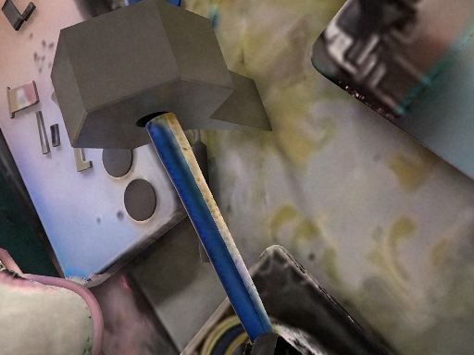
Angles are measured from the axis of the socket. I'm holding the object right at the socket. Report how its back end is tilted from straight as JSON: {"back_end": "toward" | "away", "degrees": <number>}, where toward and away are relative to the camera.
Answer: {"back_end": "away", "degrees": 3}
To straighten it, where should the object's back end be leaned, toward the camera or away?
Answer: It should be leaned toward the camera.
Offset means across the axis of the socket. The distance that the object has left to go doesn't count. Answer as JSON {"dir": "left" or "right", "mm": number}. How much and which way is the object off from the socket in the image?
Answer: {"dir": "right", "mm": 1}
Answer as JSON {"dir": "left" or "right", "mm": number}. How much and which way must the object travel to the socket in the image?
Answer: {"dir": "left", "mm": 1}
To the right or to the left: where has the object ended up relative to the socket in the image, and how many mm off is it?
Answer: To the right, 1 mm
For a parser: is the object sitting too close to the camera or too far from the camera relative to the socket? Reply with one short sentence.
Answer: It is too close to the camera.
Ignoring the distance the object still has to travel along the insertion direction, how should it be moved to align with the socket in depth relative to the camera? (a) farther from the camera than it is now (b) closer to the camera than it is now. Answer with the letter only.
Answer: a
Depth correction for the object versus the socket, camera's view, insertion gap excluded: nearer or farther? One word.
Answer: farther
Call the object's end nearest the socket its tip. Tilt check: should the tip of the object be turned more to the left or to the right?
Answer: right
